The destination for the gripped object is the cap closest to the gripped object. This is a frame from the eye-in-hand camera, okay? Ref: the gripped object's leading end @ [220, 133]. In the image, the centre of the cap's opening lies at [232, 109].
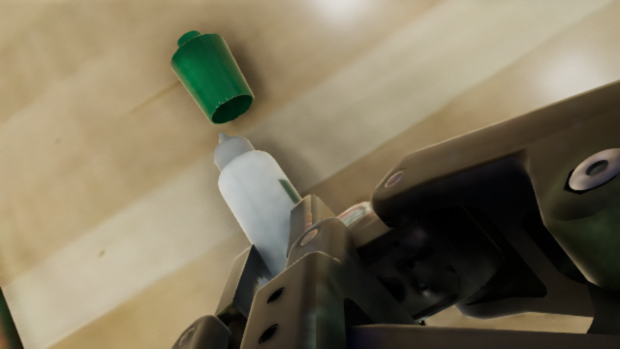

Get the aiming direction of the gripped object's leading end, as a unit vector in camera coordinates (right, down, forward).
[-0.52, -0.72, 0.47]

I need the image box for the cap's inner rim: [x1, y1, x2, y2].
[212, 94, 252, 123]

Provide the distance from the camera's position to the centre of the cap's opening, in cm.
17.1 cm

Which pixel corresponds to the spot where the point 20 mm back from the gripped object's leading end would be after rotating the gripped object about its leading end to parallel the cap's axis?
[254, 189]

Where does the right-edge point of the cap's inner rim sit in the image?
[252, 97]

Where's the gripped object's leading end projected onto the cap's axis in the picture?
[239, 121]

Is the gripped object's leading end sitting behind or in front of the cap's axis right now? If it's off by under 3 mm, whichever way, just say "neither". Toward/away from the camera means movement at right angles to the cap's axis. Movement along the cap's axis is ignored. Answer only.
neither

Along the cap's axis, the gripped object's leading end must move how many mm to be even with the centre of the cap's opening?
5 mm

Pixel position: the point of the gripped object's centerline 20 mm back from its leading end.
[252, 183]

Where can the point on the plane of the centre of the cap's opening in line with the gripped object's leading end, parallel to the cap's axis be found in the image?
[212, 121]

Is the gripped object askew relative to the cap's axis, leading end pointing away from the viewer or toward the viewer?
away

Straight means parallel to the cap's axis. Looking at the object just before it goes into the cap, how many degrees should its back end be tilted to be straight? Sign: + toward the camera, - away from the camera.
-14°
